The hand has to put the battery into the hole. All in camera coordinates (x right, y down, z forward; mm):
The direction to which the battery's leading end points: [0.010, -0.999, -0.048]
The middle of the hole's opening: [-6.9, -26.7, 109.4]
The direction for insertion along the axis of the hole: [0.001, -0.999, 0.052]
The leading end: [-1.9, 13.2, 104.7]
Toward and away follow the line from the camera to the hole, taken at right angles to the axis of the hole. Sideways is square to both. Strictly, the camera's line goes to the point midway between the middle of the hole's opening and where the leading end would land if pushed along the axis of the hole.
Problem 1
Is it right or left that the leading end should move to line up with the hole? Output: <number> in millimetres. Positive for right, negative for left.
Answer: -4.9
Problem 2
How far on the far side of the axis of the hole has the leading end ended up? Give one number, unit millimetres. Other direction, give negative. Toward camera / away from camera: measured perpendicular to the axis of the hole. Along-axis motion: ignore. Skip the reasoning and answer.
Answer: -2.8
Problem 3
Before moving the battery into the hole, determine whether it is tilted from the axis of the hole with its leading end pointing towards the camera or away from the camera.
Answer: towards
